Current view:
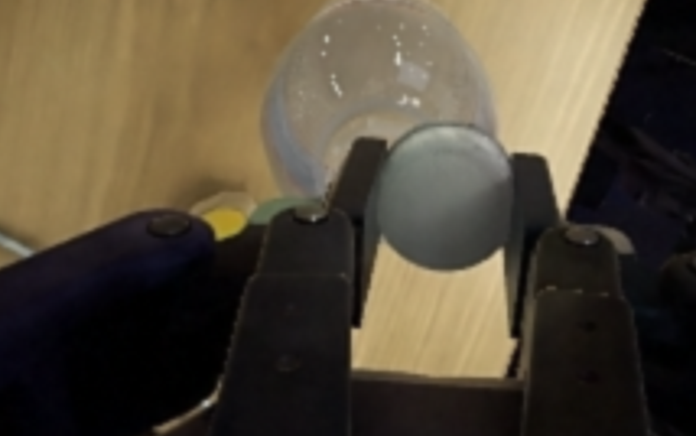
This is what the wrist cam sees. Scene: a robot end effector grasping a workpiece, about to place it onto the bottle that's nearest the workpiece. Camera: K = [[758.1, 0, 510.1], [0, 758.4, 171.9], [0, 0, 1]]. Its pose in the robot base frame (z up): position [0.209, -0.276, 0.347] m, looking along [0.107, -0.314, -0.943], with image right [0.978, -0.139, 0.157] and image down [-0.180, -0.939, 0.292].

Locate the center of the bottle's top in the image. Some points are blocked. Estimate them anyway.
[382, 179]

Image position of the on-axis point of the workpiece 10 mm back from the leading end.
[446, 204]

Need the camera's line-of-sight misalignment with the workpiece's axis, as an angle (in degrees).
19°

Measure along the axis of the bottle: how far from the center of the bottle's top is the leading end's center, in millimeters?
6 mm

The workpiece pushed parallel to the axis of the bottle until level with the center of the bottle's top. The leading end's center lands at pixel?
[444, 178]

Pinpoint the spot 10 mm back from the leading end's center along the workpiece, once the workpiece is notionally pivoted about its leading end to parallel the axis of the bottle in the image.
[451, 203]

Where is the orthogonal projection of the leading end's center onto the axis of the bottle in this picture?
[382, 188]

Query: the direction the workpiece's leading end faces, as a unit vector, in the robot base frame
[0.09, 0.00, -1.00]

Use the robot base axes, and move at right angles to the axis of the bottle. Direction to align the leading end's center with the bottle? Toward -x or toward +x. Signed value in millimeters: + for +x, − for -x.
-13

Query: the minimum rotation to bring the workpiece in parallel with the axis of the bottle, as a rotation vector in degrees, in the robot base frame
[0, 5, 0]

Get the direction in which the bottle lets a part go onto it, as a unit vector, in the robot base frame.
[0.00, 0.00, -1.00]
